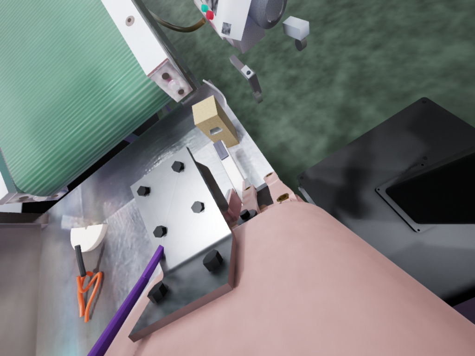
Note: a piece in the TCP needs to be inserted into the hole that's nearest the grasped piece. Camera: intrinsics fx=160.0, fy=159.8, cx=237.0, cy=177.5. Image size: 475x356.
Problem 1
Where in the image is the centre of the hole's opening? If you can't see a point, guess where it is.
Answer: (215, 130)
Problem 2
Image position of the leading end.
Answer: (217, 143)
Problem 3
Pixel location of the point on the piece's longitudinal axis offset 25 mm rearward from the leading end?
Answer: (224, 157)
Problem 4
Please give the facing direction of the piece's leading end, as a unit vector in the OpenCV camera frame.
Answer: [-0.43, -0.82, 0.38]
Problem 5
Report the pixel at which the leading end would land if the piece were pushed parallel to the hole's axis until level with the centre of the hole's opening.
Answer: (214, 129)
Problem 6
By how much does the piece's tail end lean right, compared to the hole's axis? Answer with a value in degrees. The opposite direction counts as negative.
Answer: 13
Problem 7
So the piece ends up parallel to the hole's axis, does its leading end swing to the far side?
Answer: No
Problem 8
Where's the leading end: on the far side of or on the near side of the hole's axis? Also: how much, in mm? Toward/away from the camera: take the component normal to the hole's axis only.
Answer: Can't tell exactly from this view: probably between 5 mm to the near side and 5 mm to the far side. I'd look again from closer, or from another side.
